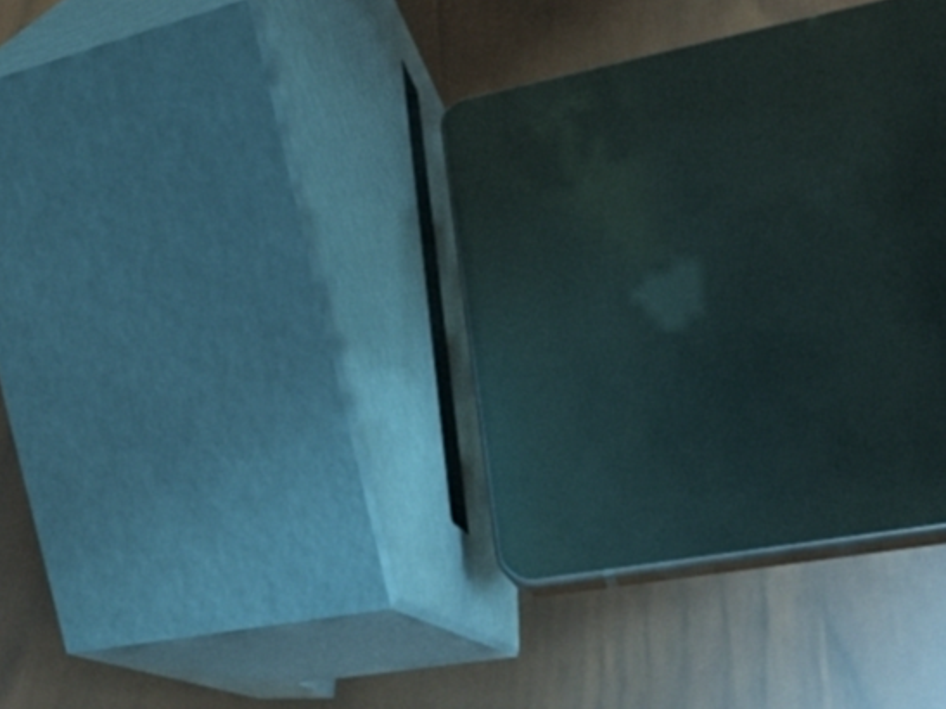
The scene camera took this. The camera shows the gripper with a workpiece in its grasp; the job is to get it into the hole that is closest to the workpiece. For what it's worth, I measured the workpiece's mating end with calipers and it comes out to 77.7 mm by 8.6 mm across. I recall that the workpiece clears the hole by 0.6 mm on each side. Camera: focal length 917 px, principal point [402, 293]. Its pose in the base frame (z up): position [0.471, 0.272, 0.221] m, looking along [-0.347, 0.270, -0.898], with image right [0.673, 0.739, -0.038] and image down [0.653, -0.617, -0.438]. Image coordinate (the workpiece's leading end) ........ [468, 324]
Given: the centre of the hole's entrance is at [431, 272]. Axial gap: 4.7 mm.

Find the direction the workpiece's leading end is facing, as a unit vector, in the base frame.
[-0.59, -0.78, -0.22]

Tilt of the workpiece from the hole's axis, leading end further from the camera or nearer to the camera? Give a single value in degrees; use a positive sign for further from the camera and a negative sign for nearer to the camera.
-3

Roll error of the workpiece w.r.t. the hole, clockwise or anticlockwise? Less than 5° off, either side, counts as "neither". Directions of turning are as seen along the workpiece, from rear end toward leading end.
neither

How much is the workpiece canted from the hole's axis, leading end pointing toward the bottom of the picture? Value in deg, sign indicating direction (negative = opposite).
-1

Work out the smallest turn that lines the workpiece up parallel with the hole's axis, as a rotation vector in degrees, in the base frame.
[3, -2, 0]

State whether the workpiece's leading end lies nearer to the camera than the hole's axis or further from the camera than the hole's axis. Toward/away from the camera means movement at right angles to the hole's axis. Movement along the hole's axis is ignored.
nearer

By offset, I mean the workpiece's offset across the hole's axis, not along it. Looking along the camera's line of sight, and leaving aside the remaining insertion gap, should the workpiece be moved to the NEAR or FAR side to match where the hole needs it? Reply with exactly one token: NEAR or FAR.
FAR

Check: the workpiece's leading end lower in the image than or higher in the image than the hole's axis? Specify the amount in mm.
lower, 8.8 mm

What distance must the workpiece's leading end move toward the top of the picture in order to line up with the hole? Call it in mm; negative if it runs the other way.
8.8
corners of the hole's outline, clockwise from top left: [401, 56], [418, 91], [469, 536], [451, 521]
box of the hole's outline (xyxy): [401, 56, 469, 536]
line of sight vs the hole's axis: 78°
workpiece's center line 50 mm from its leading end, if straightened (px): [827, 248]
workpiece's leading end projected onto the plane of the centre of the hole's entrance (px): [437, 331]
